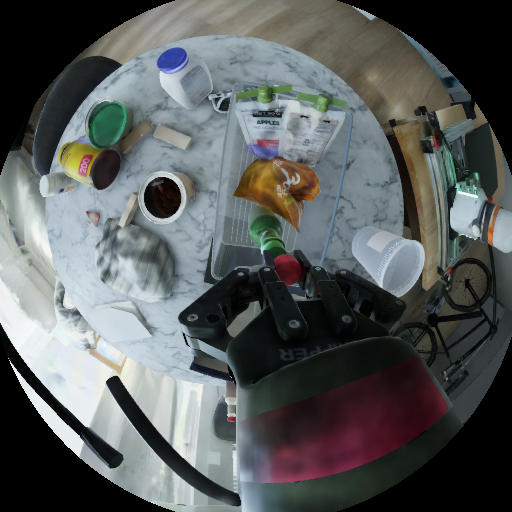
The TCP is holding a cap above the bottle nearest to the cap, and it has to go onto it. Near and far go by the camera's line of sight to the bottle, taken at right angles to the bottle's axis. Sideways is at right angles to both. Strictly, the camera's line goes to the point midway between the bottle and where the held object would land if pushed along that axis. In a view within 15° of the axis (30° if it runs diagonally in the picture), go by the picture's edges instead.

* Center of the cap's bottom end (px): (284, 266)
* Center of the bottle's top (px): (276, 256)
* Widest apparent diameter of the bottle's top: 22 px
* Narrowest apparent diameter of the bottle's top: 20 px
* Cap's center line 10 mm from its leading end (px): (286, 272)
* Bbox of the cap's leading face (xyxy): [270, 253, 297, 278]
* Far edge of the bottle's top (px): (279, 265)
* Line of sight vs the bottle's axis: 26.2°
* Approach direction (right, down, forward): [-0.06, -0.41, 0.91]
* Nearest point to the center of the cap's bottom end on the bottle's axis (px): (279, 266)
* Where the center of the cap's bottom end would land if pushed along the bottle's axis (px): (280, 257)
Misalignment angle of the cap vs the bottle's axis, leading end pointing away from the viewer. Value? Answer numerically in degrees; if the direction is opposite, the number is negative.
-0.3
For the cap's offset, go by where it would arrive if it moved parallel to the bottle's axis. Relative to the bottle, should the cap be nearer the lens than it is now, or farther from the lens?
Nearer
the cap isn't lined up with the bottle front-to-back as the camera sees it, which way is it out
back, away from the camera
